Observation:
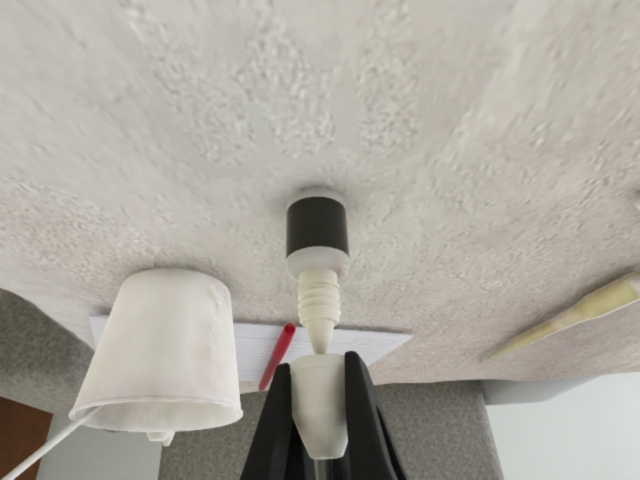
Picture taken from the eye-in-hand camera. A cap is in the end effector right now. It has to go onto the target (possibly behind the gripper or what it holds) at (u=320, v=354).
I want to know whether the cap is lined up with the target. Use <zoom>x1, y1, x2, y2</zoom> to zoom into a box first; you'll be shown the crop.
<zoom>260, 340, 400, 480</zoom>
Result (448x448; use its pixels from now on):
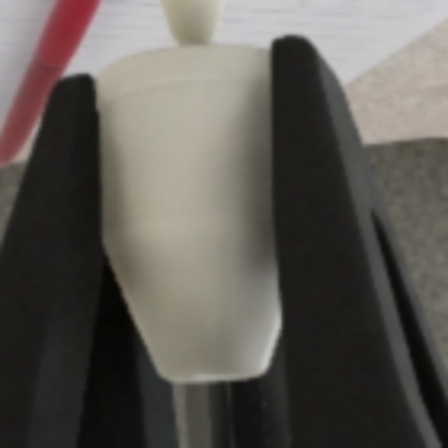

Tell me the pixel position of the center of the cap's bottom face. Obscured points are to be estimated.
[197, 73]

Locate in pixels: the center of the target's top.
[194, 45]

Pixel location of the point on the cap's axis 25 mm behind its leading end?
[213, 368]

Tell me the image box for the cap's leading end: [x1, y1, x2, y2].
[95, 42, 299, 100]

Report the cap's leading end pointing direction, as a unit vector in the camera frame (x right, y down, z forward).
[-0.05, -0.85, 0.53]

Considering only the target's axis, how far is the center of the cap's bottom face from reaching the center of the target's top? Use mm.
2.2 mm

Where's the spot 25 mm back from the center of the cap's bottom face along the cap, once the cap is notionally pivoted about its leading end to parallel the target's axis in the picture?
[215, 368]

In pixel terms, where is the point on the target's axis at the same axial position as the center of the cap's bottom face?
[196, 68]

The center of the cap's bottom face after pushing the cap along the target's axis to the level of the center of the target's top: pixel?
[196, 50]

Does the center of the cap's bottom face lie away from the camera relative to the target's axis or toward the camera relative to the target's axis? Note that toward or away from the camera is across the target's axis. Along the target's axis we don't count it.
Away
